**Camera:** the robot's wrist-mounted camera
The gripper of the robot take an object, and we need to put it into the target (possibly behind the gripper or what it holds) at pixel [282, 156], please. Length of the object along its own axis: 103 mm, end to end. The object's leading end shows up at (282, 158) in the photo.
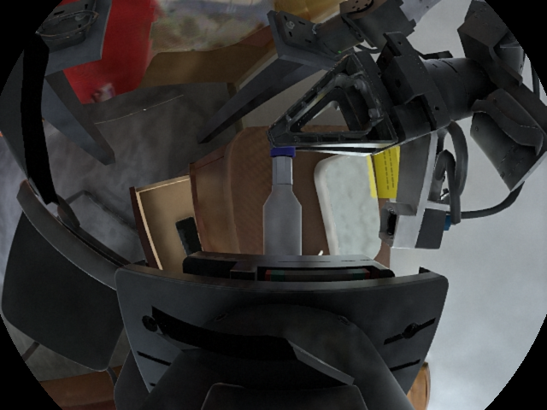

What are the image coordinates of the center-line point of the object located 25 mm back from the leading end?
(282, 194)
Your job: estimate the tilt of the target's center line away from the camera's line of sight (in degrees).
83
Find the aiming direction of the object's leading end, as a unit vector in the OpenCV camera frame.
[-0.01, -1.00, 0.03]
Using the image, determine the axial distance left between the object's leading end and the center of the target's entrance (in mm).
2.0
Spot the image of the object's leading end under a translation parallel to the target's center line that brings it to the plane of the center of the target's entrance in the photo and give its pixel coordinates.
(282, 156)
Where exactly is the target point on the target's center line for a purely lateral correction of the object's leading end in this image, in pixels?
(282, 159)
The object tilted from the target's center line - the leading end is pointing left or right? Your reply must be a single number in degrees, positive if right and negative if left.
-1
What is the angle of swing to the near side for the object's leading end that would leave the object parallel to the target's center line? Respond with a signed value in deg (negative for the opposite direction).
+8
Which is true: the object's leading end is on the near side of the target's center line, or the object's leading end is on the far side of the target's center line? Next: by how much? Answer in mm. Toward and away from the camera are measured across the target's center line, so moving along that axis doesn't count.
Can't tell exactly from this view: probably between 19.0 mm to the near side and 4.0 mm to the far side. A closer look or another angle would help.
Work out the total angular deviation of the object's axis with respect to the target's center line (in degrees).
8
